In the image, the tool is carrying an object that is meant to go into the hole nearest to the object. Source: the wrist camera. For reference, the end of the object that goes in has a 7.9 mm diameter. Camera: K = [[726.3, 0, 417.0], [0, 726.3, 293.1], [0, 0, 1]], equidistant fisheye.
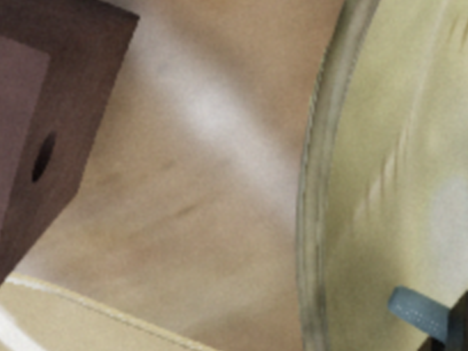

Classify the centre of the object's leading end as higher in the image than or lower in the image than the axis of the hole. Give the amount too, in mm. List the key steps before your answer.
Leading end at (390, 295), hole at (44, 156)
Gap along the axis ≈ 71.4 mm
Pushed straight in, it lands at (47, 157)
Its miss has a component of 0.0 px down in the image
Scale that way ≈ 5.49 px/mm
Offset = 0.0 / 5.49 = 0.0 mm
So: 0.0 mm
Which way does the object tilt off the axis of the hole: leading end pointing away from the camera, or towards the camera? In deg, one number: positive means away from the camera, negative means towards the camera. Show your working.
Leading end at (390, 295)
10 mm back along its center line: (434, 318)
If it were straight, that would be at (435, 312)
The difference has a component of 1.9 px towards the camera
At about 1.72 px/mm, that's 1.9 / 1.72 = 1.1 mm
Its rear end leans asin(1.1 / 10) = 6° that way, so its leading end points away from the camera
So: 6
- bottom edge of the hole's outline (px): (33, 182)
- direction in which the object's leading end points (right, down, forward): [-0.86, -0.47, -0.20]
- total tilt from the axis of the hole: 9 degrees
